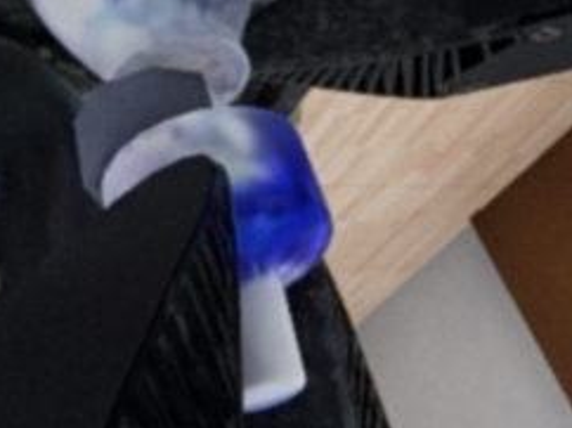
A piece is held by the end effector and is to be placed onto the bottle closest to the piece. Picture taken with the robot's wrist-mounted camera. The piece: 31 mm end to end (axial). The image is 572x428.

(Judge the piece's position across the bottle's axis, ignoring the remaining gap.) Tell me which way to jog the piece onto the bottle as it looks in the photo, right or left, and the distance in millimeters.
Left, 6.1 millimeters
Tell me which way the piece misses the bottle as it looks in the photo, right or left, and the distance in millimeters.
Right, 6.1 millimeters
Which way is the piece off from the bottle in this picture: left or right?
right
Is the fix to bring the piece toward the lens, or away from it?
Away from the lens, 7.4 mm.
